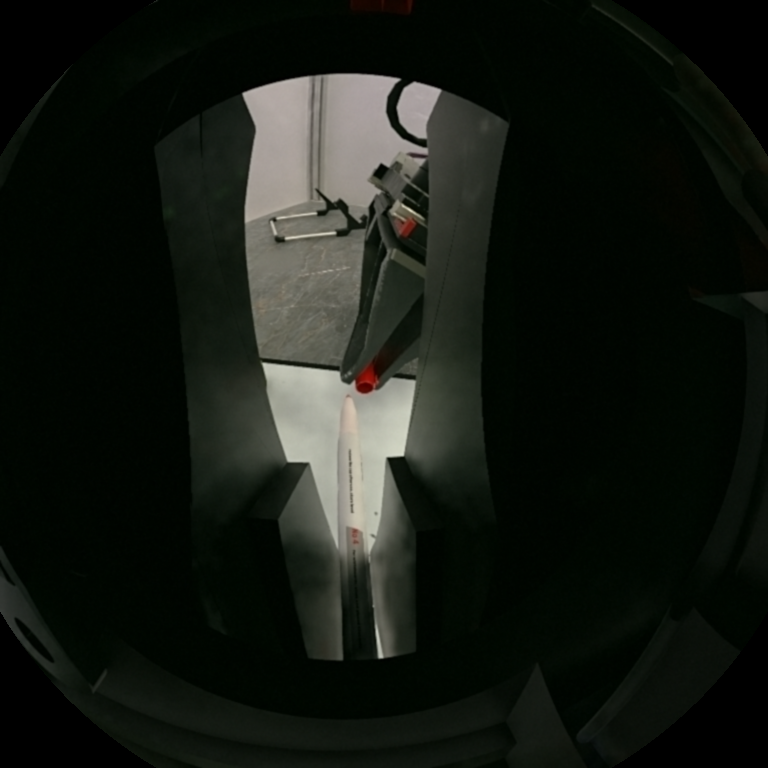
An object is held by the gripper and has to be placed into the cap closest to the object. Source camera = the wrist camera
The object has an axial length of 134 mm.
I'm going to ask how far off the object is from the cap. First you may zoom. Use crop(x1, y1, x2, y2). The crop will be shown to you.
crop(290, 340, 390, 440)
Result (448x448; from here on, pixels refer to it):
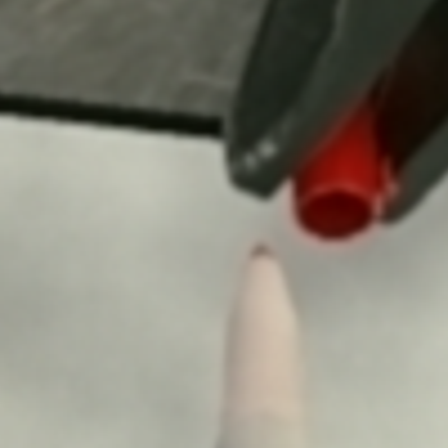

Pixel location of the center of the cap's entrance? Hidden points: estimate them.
[336, 214]

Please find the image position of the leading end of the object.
[261, 247]

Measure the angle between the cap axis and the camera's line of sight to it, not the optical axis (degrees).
47

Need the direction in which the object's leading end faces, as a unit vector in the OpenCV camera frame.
[-0.10, -0.58, 0.81]

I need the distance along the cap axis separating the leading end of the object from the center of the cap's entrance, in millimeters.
7.3

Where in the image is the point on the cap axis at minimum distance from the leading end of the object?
[339, 260]

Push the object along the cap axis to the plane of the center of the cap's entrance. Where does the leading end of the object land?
[260, 202]

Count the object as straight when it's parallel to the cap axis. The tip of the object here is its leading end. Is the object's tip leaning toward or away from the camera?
It's leaning away from the camera.

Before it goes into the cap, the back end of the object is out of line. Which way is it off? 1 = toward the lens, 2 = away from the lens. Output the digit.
1

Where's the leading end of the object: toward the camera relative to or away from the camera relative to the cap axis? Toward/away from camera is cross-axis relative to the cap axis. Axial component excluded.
toward

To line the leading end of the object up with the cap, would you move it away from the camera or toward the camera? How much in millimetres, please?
2.8 mm away
